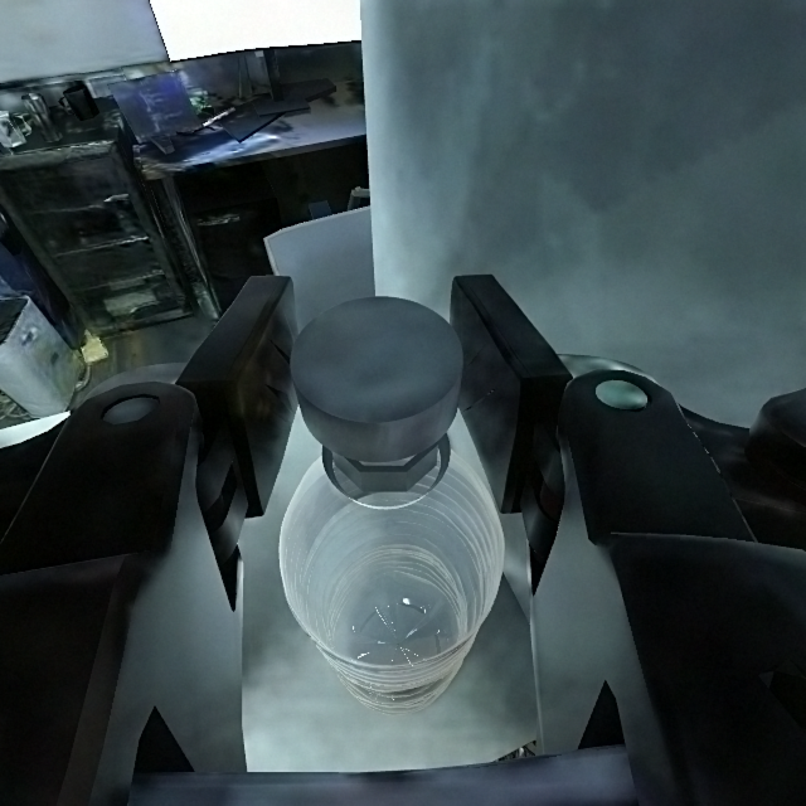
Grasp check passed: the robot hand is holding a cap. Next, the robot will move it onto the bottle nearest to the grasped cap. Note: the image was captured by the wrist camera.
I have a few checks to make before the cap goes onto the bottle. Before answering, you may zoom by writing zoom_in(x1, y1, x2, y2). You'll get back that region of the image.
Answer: zoom_in(250, 270, 490, 510)
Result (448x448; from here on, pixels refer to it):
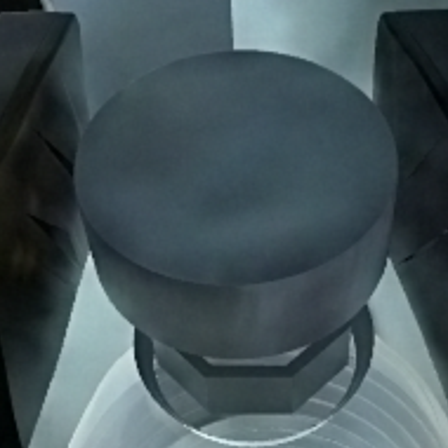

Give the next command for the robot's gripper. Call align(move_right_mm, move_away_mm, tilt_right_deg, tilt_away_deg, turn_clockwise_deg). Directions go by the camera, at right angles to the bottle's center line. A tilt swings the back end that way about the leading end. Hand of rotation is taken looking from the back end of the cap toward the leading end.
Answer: align(0.6, 1.9, 0, 1, 0)
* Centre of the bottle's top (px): (251, 291)
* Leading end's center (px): (241, 234)
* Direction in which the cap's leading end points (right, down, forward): [0.01, 0.61, 0.79]
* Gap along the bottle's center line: 12.0 mm
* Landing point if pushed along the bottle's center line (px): (246, 306)
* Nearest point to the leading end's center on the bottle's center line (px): (246, 218)
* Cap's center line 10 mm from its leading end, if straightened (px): (237, 160)
